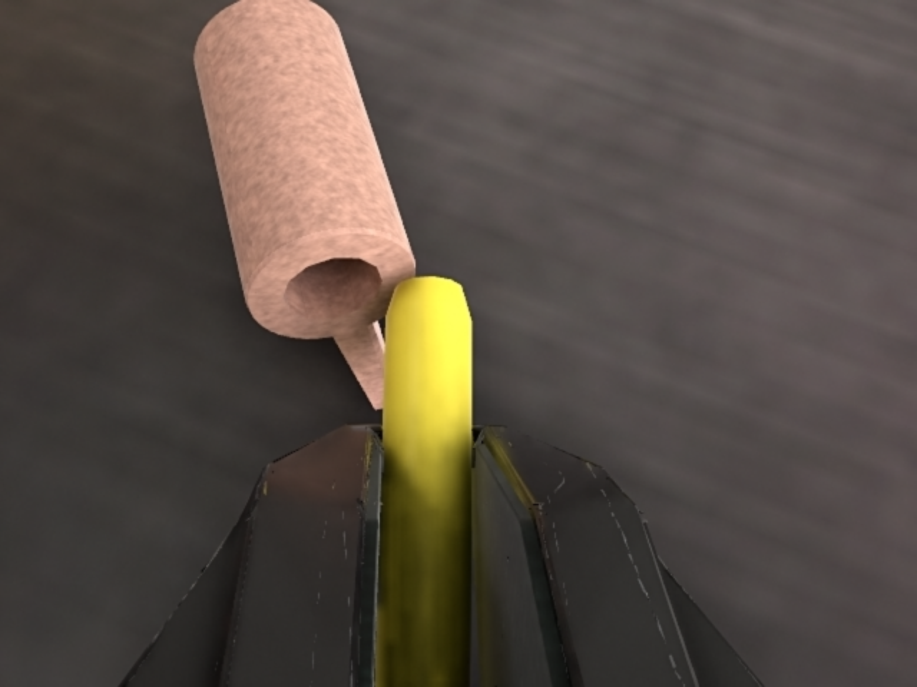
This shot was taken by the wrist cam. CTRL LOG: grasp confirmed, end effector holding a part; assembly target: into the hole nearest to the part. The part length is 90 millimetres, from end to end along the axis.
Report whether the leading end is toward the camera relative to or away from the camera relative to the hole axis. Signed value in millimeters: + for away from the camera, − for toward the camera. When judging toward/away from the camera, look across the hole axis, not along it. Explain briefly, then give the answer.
Leading end at (429, 290), hole at (333, 289)
Gap along the axis ≈ 1.3 mm
Pushed straight in, it lands at (425, 279)
Its miss has a component of 16.8 px away from the camera
Scale that way ≈ 5.92 px/mm
Offset = 16.8 / 5.92 = 2.8 mm
=> 2.8
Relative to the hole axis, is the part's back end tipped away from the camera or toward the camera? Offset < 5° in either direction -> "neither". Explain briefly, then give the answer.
If it were straight, the part would be seen about 56° from end-on
It's seen about 67° from end-on
Its back end leans 67 - 56 = 11° away from the camera, so its leading end points toward the camera
=> Away
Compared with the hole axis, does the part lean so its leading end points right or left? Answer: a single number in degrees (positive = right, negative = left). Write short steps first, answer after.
Leading end at (429, 290)
30 mm back along its center line: (424, 603)
If it were straight, that would be at (522, 573)
The difference has a component of 102.2 px left
At about 11.65 px/mm, that's 102.2 / 11.65 = 8.8 mm
Its back end leans asin(8.8 / 30) = 17° that way, so its leading end points right
=> 17
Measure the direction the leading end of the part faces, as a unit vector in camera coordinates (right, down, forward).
[0.00, -0.94, 0.34]
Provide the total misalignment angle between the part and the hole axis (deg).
20°
